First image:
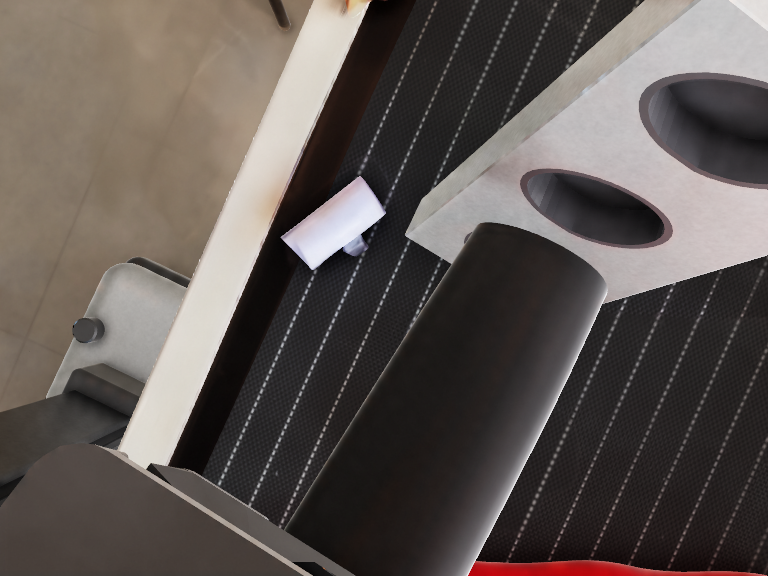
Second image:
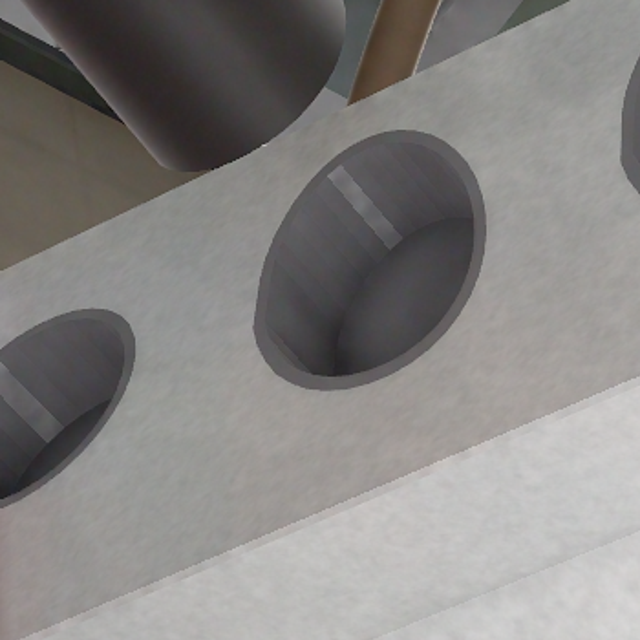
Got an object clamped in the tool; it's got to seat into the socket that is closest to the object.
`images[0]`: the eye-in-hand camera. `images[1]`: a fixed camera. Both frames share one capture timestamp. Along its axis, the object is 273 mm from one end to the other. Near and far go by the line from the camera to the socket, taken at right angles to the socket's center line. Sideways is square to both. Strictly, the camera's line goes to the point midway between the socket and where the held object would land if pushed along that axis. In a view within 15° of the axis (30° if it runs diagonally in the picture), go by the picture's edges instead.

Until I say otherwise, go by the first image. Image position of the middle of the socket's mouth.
(592, 209)
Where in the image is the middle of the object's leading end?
(540, 259)
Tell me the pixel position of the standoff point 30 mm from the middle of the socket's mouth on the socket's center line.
(565, 287)
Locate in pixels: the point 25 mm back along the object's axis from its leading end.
(504, 325)
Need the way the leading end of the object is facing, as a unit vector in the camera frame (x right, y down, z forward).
[0.52, -0.79, 0.33]
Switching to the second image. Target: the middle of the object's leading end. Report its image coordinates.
(253, 71)
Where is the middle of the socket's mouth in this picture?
(370, 254)
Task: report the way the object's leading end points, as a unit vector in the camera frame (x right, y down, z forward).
[0.56, 0.69, 0.46]
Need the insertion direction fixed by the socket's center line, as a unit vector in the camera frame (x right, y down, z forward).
[0.52, 0.64, 0.57]
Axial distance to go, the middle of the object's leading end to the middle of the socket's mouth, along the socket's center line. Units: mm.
25.5 mm
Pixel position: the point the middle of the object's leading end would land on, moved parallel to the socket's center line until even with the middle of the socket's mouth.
(366, 206)
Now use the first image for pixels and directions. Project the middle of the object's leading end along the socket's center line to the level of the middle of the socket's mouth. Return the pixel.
(565, 195)
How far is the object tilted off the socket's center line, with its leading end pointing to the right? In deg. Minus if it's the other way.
7
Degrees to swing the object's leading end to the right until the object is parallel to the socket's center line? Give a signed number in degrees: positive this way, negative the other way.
-7
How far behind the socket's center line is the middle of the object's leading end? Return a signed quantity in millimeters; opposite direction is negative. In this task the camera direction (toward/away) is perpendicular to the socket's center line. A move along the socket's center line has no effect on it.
-3.4
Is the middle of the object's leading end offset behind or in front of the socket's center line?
in front
